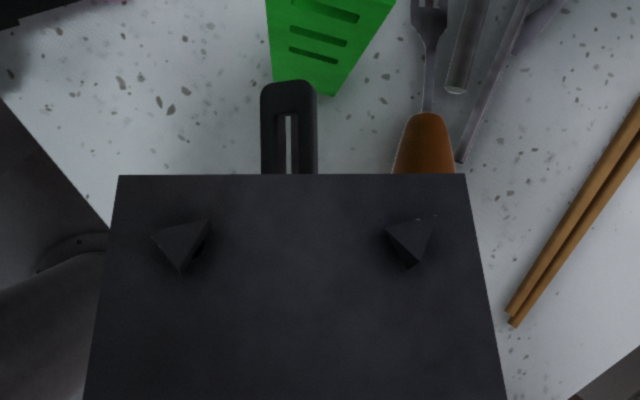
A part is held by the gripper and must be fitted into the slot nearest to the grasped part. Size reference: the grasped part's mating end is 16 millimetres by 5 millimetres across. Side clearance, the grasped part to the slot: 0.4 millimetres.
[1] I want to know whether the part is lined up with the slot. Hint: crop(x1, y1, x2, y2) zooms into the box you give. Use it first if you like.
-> crop(230, 0, 440, 210)
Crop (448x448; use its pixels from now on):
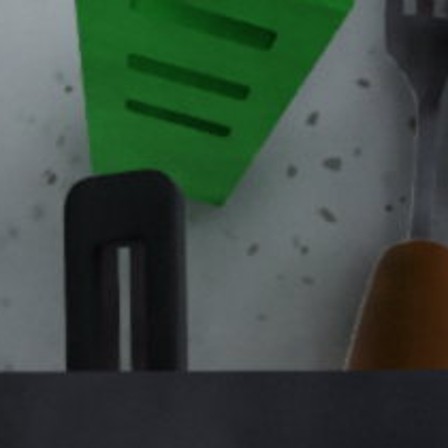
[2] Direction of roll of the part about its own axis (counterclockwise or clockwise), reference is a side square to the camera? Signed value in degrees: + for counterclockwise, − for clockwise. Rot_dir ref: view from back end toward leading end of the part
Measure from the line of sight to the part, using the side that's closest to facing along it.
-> 24
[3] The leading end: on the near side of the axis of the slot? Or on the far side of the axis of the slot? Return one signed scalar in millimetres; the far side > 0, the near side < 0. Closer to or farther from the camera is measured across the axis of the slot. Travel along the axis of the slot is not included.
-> -2.3
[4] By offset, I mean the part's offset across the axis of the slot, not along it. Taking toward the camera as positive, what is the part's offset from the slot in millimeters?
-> 2.3 mm
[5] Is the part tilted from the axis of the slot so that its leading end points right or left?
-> left
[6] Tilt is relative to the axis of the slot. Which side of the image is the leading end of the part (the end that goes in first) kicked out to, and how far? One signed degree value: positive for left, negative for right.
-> 14°
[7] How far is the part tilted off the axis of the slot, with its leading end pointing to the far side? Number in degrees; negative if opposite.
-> 4
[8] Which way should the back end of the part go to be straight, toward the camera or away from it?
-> Away from the camera, by 4°.
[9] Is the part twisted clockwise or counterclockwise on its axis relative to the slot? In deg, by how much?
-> 26 degrees counterclockwise
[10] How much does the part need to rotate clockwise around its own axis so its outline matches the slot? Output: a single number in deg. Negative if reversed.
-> 26
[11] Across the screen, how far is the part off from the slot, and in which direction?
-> 5.3 mm to the left
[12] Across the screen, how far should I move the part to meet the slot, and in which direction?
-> 5.3 mm to the right
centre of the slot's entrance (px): [188, 77]
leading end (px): [123, 176]
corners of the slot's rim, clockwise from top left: [127, 51], [251, 87], [244, 101], [127, 68]
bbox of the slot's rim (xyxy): [127, 51, 251, 101]
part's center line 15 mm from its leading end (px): [125, 290]
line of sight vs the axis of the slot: 70 degrees
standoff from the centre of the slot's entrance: 15.4 mm
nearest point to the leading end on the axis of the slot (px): [161, 190]
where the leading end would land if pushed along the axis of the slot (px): [151, 59]
